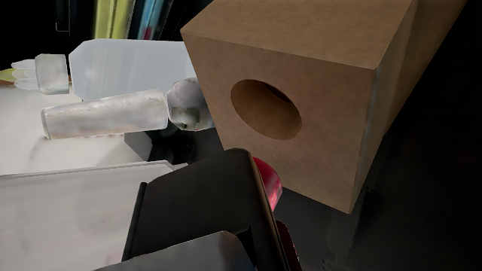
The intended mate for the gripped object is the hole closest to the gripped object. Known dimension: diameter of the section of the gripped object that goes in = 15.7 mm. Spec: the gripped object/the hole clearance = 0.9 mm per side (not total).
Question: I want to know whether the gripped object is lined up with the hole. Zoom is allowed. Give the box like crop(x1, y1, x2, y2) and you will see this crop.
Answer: crop(190, 50, 390, 250)
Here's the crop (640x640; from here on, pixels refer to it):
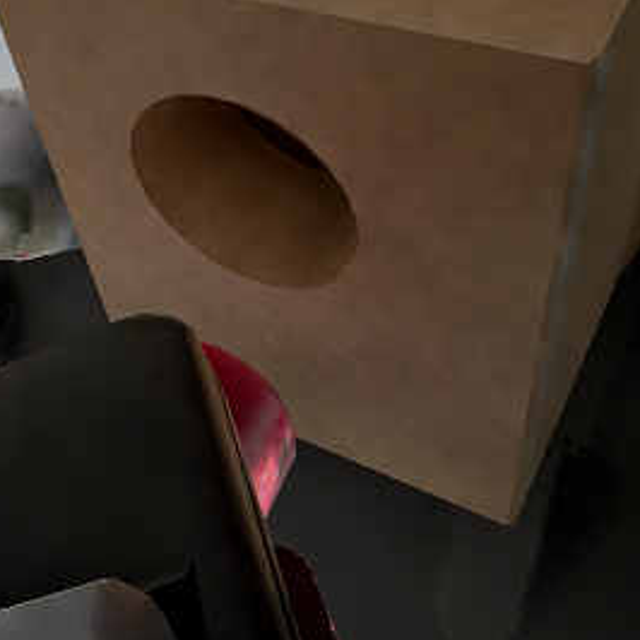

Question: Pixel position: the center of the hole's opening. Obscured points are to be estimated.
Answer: [239, 198]

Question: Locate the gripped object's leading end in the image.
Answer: [219, 397]

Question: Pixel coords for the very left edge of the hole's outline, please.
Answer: [132, 126]

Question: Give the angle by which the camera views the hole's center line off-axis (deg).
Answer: 55

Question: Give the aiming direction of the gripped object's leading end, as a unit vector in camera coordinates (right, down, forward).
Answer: [0.53, -0.60, 0.60]

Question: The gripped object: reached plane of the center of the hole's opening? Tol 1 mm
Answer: No

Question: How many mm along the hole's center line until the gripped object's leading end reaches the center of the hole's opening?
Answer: 8.6 mm

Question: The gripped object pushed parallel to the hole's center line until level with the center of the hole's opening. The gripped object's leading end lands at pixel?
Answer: [275, 310]

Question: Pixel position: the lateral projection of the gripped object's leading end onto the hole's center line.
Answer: [173, 289]

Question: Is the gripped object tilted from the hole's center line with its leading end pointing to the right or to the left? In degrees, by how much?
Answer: 3° right

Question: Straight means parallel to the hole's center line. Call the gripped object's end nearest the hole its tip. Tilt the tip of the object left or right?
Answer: Left

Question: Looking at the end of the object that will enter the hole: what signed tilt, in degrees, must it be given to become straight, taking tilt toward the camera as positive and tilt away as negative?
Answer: 8°

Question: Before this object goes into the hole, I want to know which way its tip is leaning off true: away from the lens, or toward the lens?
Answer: Away from the lens

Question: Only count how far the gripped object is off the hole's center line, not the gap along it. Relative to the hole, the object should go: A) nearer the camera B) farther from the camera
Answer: A

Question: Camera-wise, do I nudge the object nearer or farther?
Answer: nearer
